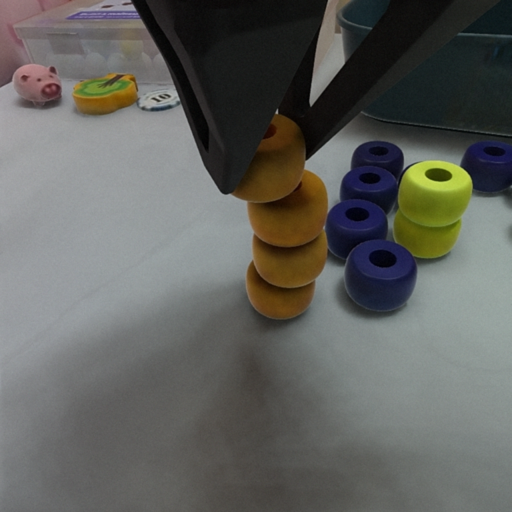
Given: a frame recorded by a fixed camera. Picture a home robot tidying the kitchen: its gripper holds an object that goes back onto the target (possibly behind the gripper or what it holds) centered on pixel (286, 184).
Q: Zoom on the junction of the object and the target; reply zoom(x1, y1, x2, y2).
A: zoom(120, 30, 360, 270)
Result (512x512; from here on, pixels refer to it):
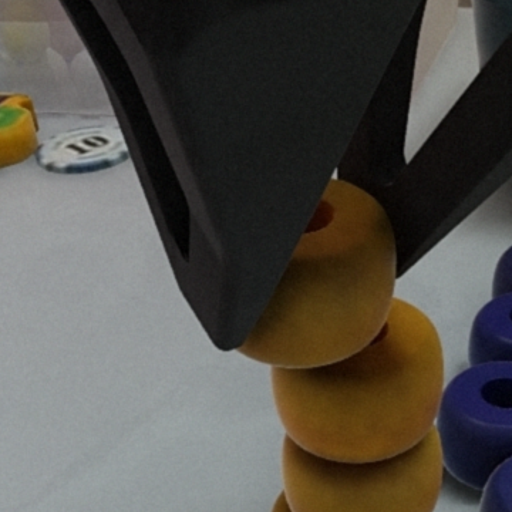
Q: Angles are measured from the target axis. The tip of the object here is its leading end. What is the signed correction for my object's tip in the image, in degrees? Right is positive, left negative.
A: 3°
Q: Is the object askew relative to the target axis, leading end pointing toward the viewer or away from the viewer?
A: away
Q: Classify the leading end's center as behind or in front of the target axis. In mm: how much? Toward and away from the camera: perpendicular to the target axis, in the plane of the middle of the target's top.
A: in front, 3 mm
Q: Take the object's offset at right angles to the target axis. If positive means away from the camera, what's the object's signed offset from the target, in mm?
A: -3 mm
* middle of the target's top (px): (355, 328)
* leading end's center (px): (299, 321)
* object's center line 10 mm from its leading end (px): (298, 266)
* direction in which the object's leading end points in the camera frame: [0.03, 0.69, 0.72]
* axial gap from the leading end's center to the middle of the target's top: 4 mm
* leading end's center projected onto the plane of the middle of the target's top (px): (301, 341)
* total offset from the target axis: 9 mm
